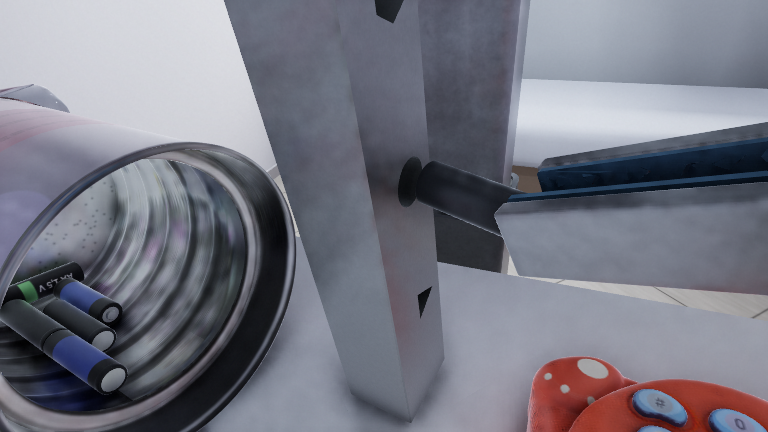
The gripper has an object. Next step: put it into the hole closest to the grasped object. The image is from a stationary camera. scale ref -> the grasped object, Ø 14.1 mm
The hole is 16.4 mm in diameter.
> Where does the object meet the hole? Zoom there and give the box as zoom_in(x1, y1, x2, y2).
zoom_in(380, 100, 530, 250)
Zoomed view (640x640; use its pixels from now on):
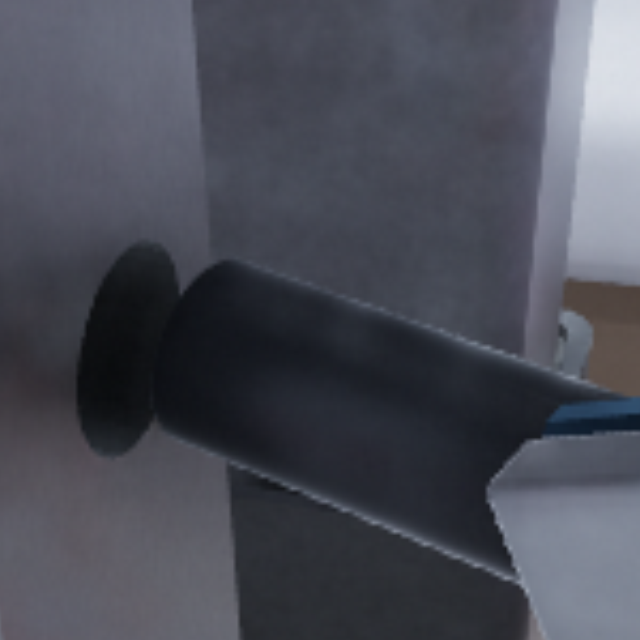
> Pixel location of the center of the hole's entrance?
(130, 350)
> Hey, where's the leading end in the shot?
(185, 341)
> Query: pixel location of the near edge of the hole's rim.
(81, 340)
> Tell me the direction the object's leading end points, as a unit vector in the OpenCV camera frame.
[-0.79, -0.36, 0.50]
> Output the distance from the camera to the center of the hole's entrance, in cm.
14.2 cm
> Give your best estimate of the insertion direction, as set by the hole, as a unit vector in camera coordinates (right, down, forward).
[-0.86, -0.22, 0.46]
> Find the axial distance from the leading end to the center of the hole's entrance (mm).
3 mm
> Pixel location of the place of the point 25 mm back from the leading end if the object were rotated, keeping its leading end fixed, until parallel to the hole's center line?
(513, 408)
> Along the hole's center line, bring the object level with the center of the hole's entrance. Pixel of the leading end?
(151, 334)
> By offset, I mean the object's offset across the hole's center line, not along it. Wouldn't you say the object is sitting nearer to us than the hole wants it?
No
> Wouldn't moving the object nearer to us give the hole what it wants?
Yes
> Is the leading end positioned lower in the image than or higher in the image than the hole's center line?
higher
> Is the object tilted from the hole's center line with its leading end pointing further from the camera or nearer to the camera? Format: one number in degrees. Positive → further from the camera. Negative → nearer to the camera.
4
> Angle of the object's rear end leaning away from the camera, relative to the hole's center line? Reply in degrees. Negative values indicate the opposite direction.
-4
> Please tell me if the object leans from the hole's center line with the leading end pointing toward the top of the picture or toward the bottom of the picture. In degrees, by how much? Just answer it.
up, 8°
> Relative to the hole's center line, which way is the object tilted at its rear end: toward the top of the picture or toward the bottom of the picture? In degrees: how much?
down, 8°
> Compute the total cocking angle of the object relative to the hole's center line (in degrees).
9°
